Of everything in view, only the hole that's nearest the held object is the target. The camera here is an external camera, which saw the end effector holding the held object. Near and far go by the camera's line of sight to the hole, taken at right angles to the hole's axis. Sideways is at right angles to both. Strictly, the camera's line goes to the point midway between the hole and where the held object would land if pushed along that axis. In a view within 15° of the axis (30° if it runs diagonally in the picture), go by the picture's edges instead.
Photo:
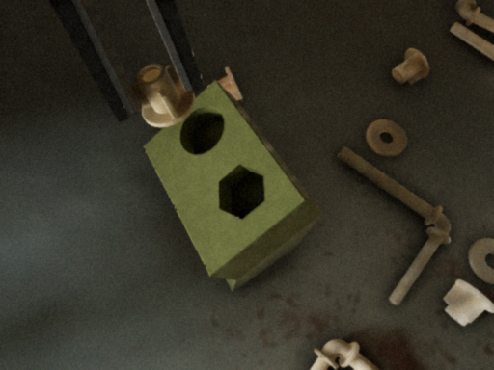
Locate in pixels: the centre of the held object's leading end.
(169, 106)

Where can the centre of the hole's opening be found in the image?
(201, 130)

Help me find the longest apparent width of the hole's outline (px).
52 px

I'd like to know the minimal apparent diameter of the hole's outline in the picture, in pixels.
39 px

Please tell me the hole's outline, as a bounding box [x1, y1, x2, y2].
[180, 106, 224, 154]

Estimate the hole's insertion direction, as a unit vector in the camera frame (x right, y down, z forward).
[0.45, 0.27, 0.85]

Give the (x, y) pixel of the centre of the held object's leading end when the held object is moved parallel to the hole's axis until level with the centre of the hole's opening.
(197, 126)

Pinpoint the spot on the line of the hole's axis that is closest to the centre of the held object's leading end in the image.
(174, 110)

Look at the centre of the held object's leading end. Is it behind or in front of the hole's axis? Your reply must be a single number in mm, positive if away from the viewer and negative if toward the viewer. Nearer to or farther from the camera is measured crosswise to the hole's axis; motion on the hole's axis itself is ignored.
3.6

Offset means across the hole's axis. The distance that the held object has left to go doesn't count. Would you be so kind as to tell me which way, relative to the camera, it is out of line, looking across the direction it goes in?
Away from the camera

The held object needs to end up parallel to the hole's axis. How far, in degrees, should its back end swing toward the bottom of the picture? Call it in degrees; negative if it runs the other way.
19
